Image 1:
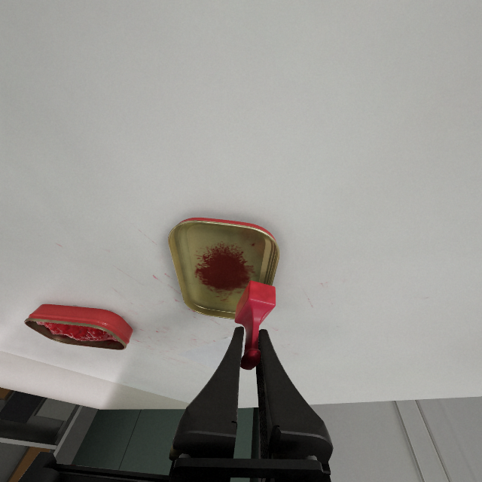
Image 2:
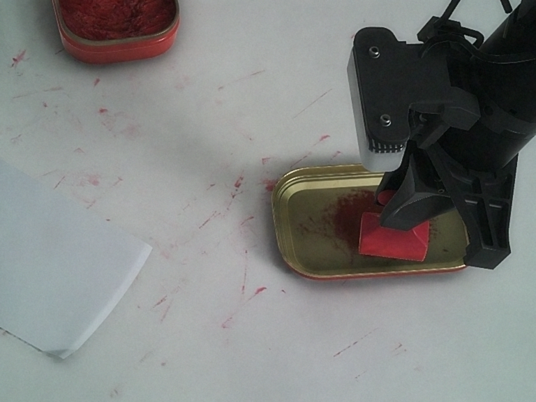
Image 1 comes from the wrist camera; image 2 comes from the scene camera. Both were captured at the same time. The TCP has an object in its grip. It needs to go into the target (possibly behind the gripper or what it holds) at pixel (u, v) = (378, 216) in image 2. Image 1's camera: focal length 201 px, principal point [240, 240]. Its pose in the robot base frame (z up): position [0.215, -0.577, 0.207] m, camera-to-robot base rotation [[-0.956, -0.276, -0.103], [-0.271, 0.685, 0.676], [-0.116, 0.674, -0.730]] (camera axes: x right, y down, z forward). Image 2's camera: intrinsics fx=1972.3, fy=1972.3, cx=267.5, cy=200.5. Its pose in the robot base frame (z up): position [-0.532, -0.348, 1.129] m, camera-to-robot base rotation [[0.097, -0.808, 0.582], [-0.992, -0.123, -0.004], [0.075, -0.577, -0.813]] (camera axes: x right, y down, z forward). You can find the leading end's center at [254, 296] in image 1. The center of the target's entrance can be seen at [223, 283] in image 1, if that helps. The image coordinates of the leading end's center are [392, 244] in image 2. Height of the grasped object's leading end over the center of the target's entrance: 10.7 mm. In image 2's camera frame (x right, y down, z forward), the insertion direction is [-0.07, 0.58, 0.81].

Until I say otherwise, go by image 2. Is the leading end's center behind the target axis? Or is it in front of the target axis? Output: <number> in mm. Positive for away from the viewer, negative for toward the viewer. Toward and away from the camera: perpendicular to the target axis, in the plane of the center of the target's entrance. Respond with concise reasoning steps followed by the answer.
Image 2: leading end at [392, 244], target at [378, 216]
Image 1: leading end at [254, 296], target at [223, 283]
Let g be the gap along the axis, d the offset away from image 2's camera, and s the offset to the right in image 2
s ≈ 11.9 mm
In image 2 it looks -15.1 mm out along the axis: 0.58 g + 0.81 d - 0.01 s = -15.1
In image 1 it looks 5.3 mm out along the axis: 0.83 g - 0.11 d - 0.55 s = 5.3
Solving: g = 10.8 mm, d = -26.2 mm
=> -26.2
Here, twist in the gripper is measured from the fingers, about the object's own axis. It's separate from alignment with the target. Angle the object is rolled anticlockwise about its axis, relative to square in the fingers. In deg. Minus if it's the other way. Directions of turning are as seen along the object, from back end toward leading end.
-13
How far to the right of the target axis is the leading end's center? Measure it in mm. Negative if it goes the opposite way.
11.9
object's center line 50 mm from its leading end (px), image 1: [249, 362]
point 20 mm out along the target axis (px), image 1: [219, 303]
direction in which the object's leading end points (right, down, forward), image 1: [0.11, -0.68, 0.73]
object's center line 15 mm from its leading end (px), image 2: [394, 230]
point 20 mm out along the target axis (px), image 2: [382, 198]
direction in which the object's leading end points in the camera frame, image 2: [-0.07, 0.57, 0.82]
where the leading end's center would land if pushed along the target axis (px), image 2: [389, 253]
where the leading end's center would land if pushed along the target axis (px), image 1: [255, 285]
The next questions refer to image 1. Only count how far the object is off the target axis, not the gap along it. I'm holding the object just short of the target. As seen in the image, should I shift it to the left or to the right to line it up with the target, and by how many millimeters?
To the left, 28.6 mm
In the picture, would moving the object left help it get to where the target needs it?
Yes
